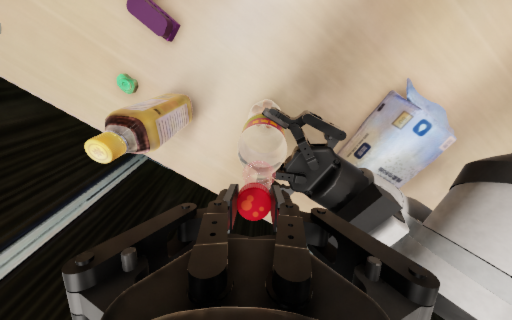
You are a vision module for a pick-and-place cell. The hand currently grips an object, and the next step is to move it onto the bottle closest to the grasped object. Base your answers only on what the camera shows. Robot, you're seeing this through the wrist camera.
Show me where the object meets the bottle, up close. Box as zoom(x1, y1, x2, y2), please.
zoom(200, 140, 300, 240)
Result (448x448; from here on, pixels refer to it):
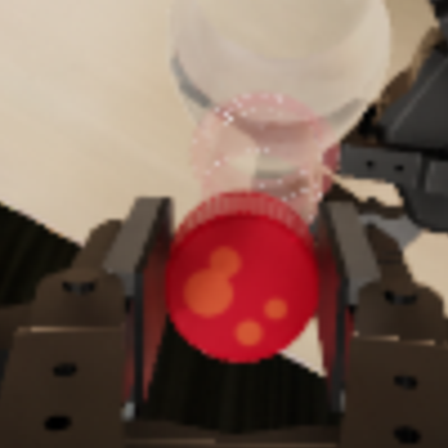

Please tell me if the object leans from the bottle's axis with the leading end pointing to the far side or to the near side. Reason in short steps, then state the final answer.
If it were straight, the object would be seen about 42° from end-on
It's seen about 20° from end-on
Its back end leans 42 - 20 = 22° to the near side, so its leading end points to the far side
Answer: Far side

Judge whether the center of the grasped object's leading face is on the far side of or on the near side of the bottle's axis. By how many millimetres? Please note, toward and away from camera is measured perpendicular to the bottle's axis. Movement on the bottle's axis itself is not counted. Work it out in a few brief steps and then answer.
Leading end at (242, 260), bottle at (260, 198)
Gap along the axis ≈ 8.8 mm
Pushed straight on, it lands at (245, 232)
Its miss has a component of 34.4 px to the far side
Scale that way ≈ 3.81 px/mm
Offset = 34.4 / 3.81 = 9.0 mm
Answer: 9.0 mm to the far side

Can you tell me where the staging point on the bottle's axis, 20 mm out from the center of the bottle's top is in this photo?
(254, 265)

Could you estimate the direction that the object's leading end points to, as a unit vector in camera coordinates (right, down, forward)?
[-0.01, -0.14, 0.99]

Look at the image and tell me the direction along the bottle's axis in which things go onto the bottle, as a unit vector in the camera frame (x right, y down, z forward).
[0.06, -0.49, 0.87]

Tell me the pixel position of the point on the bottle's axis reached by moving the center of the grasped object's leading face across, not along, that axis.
(257, 226)
